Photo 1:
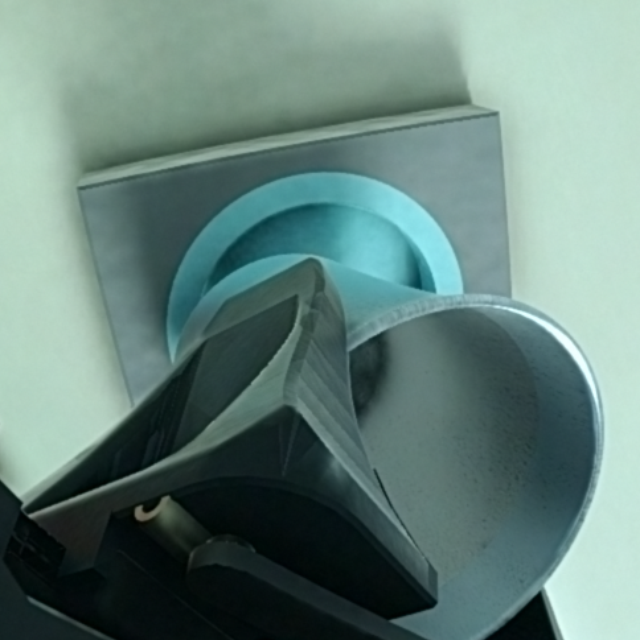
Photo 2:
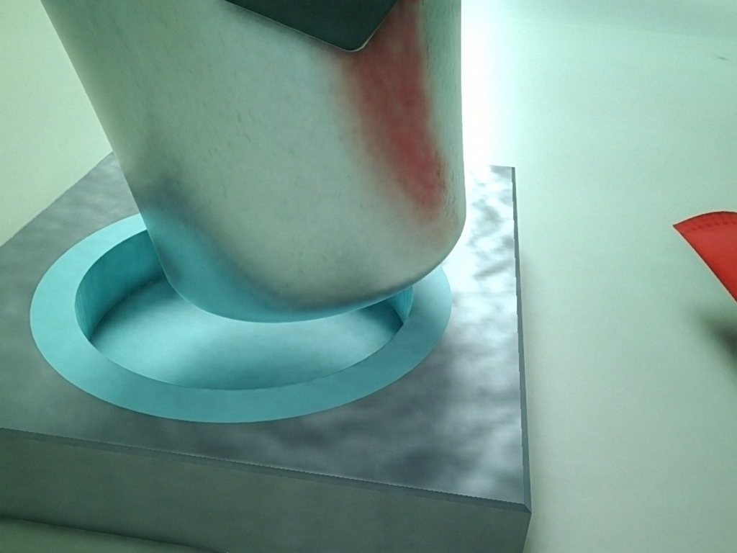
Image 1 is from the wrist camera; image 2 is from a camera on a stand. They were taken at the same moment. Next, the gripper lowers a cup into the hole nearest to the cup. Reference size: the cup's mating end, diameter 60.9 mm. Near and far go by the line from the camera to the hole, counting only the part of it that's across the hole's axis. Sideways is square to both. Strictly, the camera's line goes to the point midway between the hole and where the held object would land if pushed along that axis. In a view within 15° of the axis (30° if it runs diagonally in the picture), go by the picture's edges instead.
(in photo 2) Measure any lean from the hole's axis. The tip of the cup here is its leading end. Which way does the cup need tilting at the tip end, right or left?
Left
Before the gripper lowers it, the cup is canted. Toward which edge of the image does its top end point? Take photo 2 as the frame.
Left
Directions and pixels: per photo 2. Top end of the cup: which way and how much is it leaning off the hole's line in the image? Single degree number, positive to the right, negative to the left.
-12°
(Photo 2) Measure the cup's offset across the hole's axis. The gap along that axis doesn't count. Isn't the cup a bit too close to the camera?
No
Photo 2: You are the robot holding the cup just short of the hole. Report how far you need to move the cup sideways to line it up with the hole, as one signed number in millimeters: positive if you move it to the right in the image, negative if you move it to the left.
-14.0 mm
